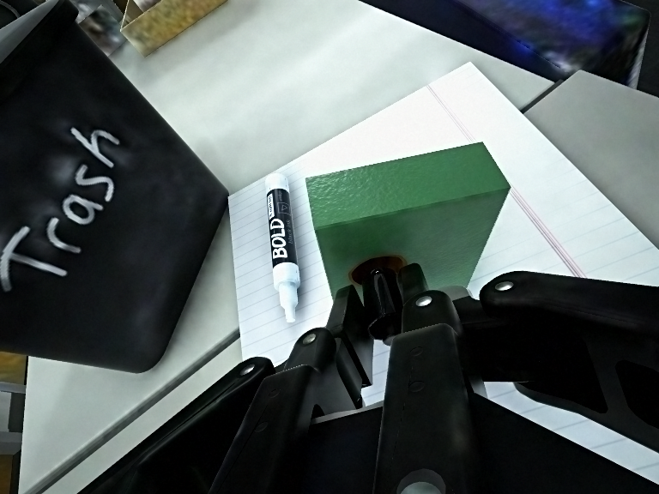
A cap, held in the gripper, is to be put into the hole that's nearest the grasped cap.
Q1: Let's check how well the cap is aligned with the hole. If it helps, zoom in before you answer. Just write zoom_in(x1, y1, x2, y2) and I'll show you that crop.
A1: zoom_in(310, 210, 450, 350)
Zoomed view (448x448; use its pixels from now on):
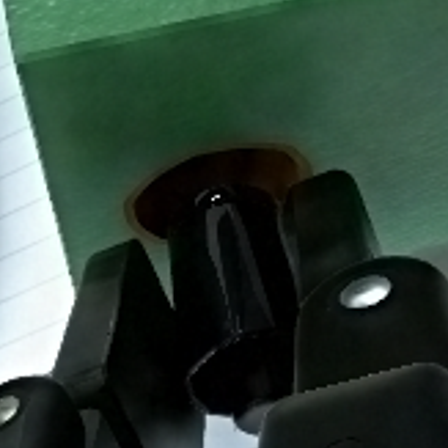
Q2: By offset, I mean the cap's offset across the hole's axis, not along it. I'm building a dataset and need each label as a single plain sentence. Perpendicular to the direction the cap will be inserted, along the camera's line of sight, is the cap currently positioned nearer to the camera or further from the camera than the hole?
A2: It is positioned further from the camera.
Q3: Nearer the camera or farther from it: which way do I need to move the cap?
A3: Nearer the camera.
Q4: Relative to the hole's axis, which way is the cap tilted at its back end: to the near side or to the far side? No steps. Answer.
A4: near side
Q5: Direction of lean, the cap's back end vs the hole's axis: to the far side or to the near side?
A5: near side
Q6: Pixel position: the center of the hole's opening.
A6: [219, 196]
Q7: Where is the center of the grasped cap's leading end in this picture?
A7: [224, 221]
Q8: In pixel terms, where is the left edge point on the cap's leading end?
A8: [166, 235]
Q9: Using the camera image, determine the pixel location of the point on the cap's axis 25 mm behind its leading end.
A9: [267, 393]
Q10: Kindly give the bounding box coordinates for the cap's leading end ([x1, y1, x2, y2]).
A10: [165, 181, 282, 258]
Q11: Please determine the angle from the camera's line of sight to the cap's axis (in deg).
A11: 52°
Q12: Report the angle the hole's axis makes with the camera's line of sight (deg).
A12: 61°
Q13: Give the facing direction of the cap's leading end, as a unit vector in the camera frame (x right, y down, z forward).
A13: [-0.09, -0.71, 0.70]
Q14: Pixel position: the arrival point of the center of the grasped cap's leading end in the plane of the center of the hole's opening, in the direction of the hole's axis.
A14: [220, 206]
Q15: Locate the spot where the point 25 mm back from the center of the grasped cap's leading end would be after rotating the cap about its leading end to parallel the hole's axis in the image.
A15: [276, 409]
